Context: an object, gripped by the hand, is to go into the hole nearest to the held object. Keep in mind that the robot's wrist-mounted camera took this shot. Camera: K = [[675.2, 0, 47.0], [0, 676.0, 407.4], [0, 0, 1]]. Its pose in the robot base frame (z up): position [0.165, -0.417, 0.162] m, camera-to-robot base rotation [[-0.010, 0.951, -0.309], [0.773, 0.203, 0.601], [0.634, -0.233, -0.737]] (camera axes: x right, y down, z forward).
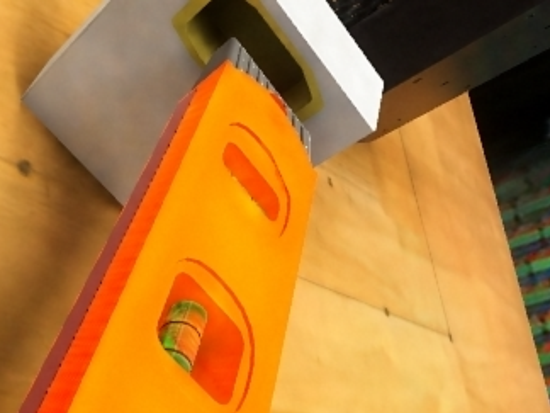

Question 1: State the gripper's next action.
Tilt the object's back end 5° farther from the camera, pivoting on its leading end. Shift the object 7 mm left and 5 mm closer to the camera. Then push it straight in.

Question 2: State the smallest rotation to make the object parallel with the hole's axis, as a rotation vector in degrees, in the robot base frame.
[2, 3, 3]

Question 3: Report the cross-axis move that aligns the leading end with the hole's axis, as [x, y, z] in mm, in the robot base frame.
[-4.0, -7.9, -0.2]

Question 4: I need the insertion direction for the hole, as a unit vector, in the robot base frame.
[-0.89, 0.45, 0.00]

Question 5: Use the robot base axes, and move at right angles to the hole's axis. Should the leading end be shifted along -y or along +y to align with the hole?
-y
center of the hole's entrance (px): x=249, y=62
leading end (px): x=262, y=95
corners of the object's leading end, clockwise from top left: x=211, y=53, x=234, y=33, x=312, y=134, x=288, y=151
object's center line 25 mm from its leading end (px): x=249, y=132
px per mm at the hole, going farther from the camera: 3.4
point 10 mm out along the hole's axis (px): x=243, y=78
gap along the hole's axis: 6 mm
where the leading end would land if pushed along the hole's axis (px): x=266, y=85
